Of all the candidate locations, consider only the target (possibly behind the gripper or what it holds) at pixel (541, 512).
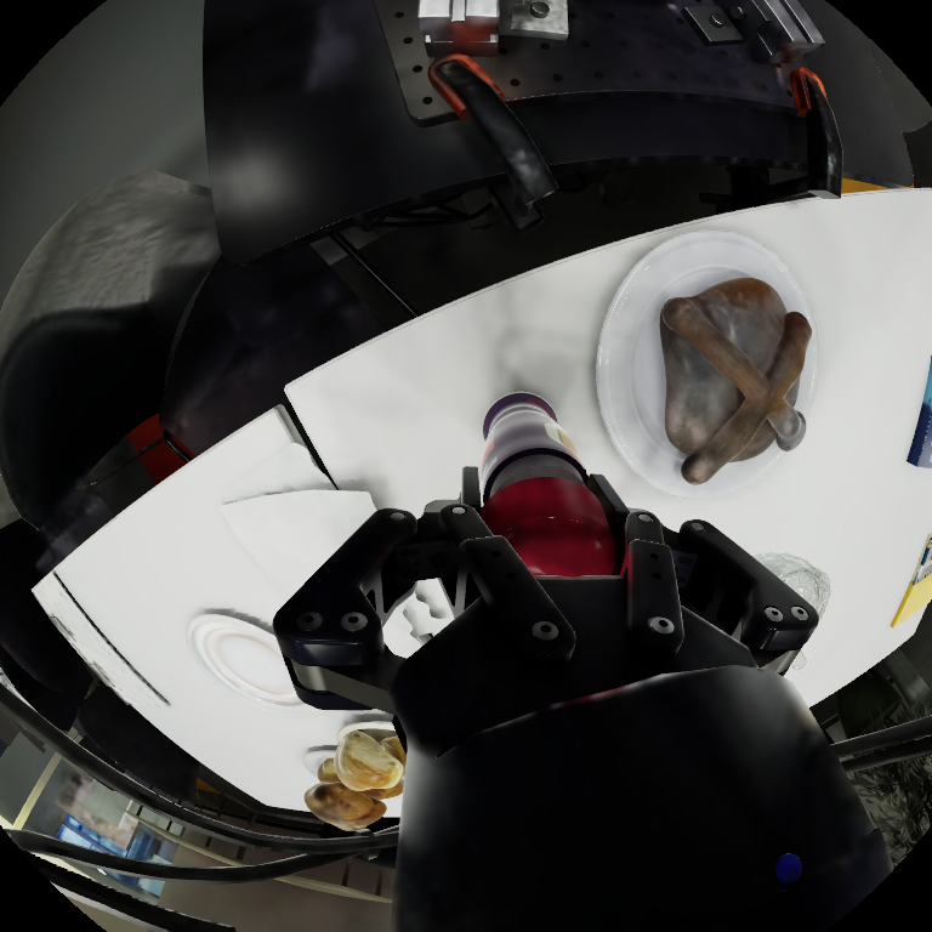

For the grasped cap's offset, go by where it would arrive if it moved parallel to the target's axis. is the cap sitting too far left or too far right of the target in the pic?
too far left

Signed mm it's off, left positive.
2 mm

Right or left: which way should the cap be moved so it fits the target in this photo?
right

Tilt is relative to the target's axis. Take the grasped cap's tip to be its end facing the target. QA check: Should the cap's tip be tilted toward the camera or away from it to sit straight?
The tip should be tilted 8° away from the camera.
